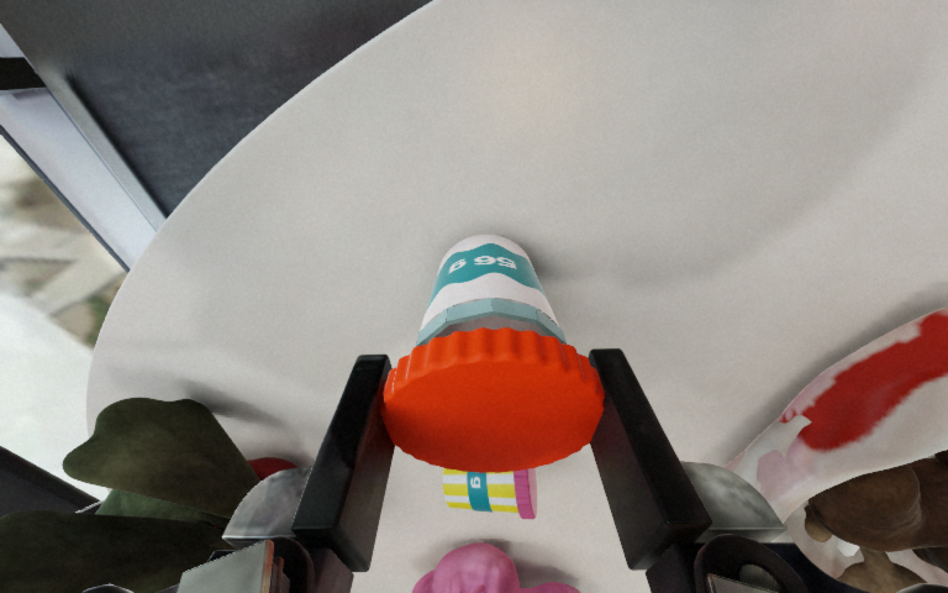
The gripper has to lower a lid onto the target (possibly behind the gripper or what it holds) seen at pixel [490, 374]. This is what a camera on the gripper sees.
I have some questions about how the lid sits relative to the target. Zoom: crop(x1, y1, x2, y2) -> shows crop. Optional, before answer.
crop(250, 150, 620, 520)
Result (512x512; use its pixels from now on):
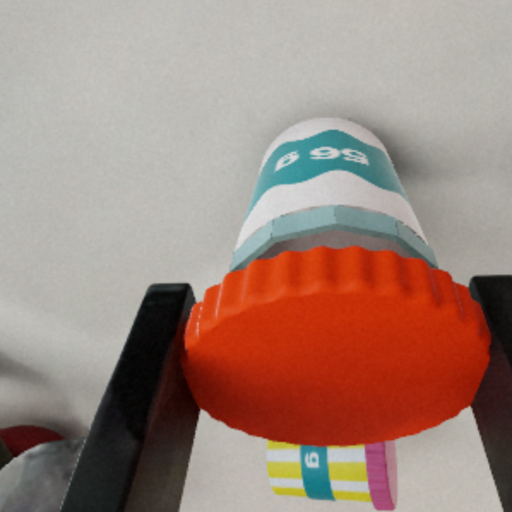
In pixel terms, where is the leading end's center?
(333, 343)
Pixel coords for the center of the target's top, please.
(333, 310)
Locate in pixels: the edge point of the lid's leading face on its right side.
(481, 338)
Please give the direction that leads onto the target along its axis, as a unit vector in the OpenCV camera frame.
[0.00, -0.59, 0.81]
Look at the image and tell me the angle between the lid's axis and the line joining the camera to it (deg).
58.1
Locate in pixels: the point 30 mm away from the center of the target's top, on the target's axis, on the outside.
(341, 463)
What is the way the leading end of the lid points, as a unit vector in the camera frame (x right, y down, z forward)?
[0.00, -0.66, 0.76]
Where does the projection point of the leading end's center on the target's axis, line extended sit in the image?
(336, 361)
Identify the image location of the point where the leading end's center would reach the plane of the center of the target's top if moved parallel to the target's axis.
(331, 293)
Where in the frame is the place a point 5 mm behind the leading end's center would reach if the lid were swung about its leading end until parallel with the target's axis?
(335, 368)
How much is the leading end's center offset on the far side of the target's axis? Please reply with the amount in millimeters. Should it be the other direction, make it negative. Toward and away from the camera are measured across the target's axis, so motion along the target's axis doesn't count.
-5.3
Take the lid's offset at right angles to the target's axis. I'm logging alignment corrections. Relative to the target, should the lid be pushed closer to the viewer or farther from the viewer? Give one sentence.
It should be pushed farther from the viewer.
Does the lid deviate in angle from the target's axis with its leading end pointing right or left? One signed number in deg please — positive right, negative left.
0.2
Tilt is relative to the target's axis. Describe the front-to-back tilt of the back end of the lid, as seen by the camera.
Leaning away from the camera
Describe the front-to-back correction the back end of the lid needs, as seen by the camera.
Leaning toward the camera
